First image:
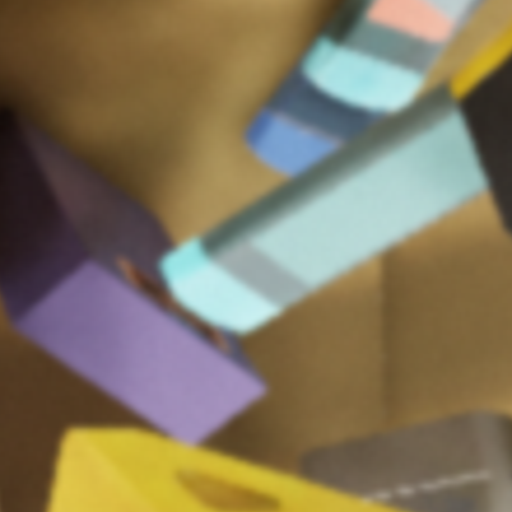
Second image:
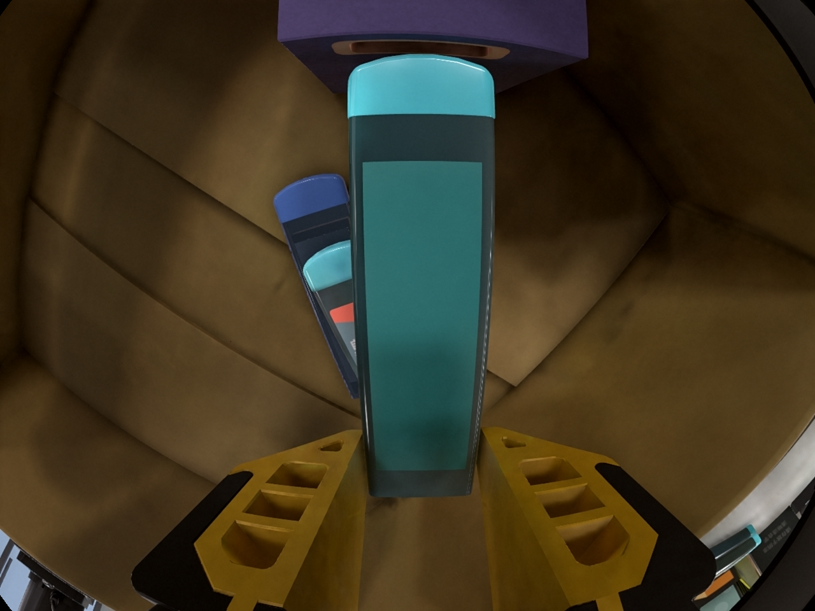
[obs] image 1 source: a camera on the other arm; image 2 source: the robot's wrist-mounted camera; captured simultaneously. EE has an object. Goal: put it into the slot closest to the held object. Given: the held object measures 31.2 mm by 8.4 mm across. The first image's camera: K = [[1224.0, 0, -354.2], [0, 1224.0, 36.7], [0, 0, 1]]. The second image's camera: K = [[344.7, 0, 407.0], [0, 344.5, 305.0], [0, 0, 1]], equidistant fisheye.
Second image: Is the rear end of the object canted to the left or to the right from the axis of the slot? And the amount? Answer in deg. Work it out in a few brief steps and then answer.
Leading end at (420, 59)
50 mm back along its center line: (422, 278)
If it were straight, that would be at (418, 268)
The difference has a component of 3.8 px to the right
At about 4.3 px/mm, that's 3.8 / 4.3 = 0.9 mm
Its rear end leans asin(0.9 / 50) = 1° that way, so its leading end points to the left
Answer: 1 deg right
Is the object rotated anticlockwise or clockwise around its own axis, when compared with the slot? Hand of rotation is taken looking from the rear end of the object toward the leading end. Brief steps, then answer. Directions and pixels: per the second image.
Across its leading end, its midline runs from (374, 60) to (466, 60)
Matched to the slot, that would run from (373, 58) to (466, 61)
So it's rolled about 4° anticlockwise
Answer: anticlockwise
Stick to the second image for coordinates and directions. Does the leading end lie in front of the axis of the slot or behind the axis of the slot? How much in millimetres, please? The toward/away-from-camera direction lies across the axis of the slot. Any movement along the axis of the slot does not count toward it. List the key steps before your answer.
The second image: leading end at (420, 59), slot at (421, 47)
The first image: leading end at (190, 303), slot at (174, 305)
Let g be the gap along the axis, d the offset away from the second image's camera, and s the offset to the right in the second image
s ≈ -0.2 mm
In the second image it looks 2.8 mm out along the axis: 0.96 g + 0.29 d = 2.8
In the first image it looks 2.0 mm across the axis (down is positive): -0.74 d - 0.67 s = 2.0
Solving: g = 3.7 mm, d = -2.5 mm
Answer: 2.5 mm in front
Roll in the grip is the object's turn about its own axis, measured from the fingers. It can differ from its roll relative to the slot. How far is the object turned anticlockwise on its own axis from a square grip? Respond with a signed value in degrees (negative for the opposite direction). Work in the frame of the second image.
-1
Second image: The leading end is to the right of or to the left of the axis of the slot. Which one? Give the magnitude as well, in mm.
0.2 mm left
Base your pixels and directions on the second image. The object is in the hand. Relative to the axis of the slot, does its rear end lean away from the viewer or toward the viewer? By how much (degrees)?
10 deg toward
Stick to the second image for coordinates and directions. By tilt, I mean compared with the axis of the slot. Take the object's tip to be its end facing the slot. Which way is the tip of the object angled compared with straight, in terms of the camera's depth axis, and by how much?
Away from the camera, 10°
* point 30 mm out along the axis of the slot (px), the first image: (266, 230)
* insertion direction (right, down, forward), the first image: [-0.61, 0.71, 0.35]
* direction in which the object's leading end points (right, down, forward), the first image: [-0.60, 0.61, 0.51]
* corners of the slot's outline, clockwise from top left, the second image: (348, 42), (496, 48), (484, 57), (352, 53)
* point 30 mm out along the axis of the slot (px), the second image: (420, 170)
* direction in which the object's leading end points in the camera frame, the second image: [-0.01, -0.96, -0.27]
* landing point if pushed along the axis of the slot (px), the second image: (420, 44)
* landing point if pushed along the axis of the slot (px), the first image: (179, 312)
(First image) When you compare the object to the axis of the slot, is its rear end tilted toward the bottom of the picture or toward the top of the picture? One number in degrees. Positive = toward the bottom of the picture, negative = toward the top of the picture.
7
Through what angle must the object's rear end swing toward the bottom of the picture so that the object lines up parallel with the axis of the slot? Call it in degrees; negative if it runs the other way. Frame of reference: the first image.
-7
